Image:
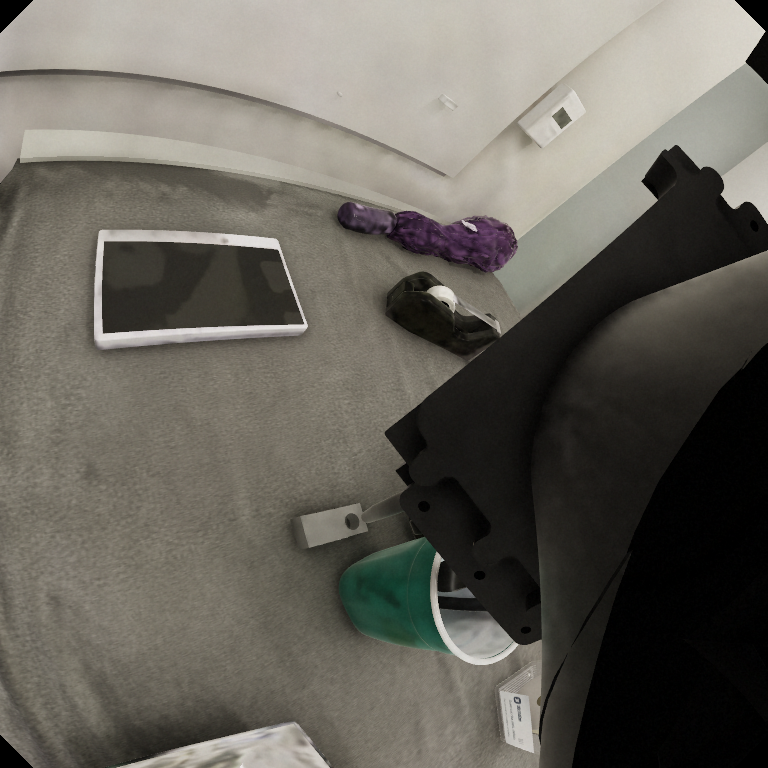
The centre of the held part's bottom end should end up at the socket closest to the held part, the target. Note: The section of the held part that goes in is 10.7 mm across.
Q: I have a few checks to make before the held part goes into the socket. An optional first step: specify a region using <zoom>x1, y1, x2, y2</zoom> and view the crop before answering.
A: <zoom>320, 470, 420, 570</zoom>
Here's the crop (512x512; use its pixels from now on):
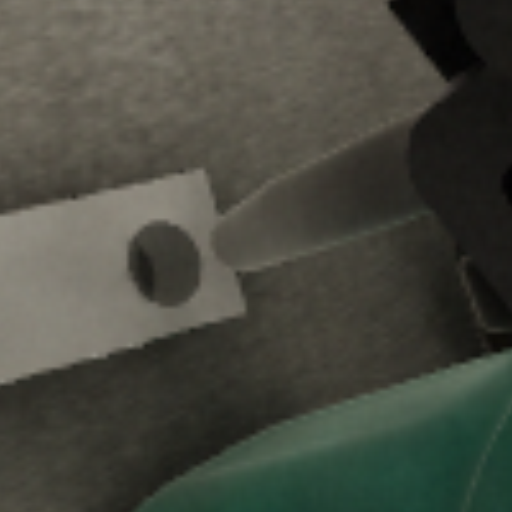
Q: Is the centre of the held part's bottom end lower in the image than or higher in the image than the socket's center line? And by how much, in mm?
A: 0.1 mm higher
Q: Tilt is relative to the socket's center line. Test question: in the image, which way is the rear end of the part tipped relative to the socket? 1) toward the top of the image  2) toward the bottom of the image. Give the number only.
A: 1
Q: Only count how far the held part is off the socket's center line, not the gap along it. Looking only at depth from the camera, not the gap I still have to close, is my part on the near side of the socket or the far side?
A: It's on the far side.
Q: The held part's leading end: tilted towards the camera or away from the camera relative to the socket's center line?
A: away
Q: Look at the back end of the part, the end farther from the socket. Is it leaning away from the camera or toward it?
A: Toward it
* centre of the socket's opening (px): [165, 263]
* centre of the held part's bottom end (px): [234, 243]
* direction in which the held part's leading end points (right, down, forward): [-0.46, 0.50, 0.73]
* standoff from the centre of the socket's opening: 14.6 mm
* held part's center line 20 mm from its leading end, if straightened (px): [314, 221]
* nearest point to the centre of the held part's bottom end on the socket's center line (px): [217, 249]
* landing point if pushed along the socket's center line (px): [182, 258]
